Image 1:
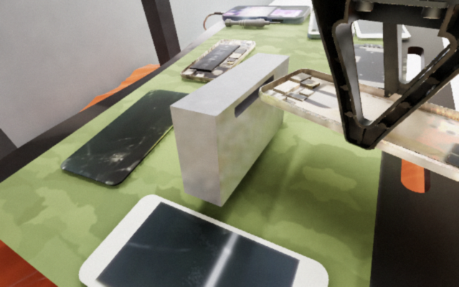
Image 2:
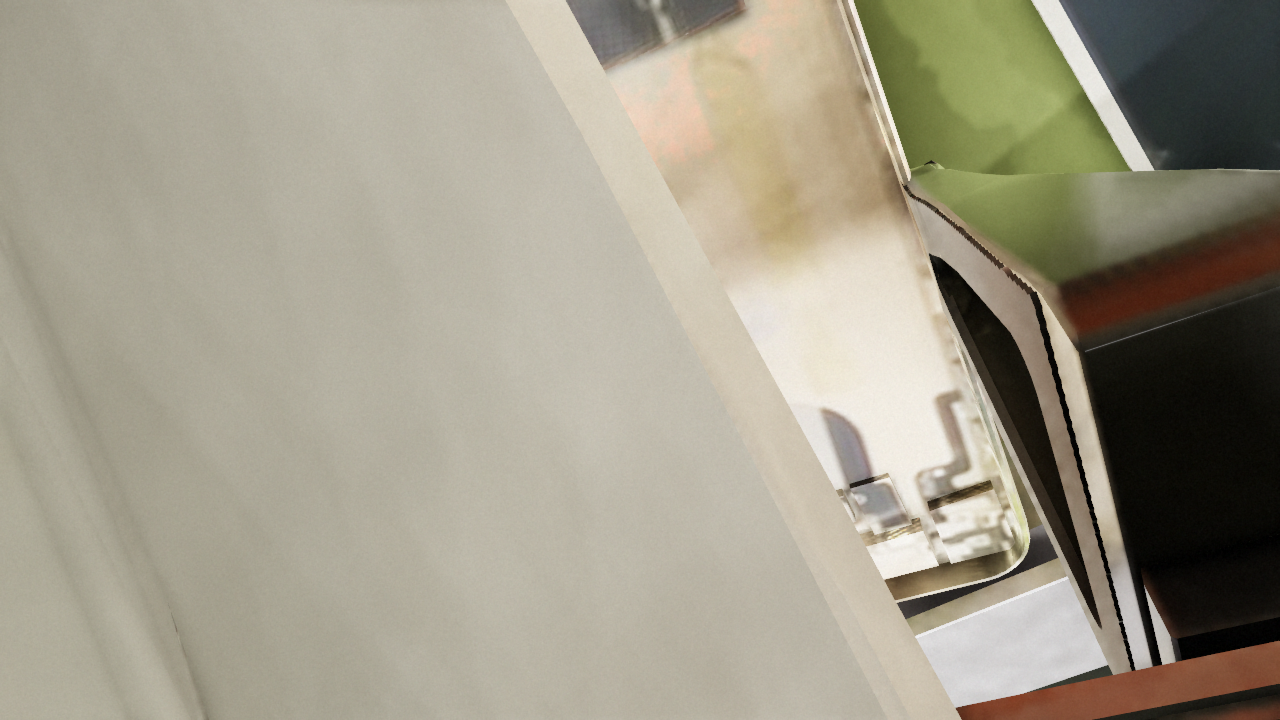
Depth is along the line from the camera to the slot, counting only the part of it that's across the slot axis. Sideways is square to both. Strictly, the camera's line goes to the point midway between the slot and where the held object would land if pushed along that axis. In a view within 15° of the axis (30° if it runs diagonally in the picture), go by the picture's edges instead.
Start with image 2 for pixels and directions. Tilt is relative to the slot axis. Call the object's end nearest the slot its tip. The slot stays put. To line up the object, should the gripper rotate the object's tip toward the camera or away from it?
Rotate the tip 3° toward the camera.

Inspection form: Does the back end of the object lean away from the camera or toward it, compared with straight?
The back end leans 3° toward the camera.

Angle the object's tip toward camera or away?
toward

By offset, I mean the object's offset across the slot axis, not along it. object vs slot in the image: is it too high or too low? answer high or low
low

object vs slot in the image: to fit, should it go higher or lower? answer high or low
high

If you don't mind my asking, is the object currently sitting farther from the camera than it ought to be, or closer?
farther

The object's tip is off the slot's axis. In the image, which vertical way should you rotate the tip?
Up
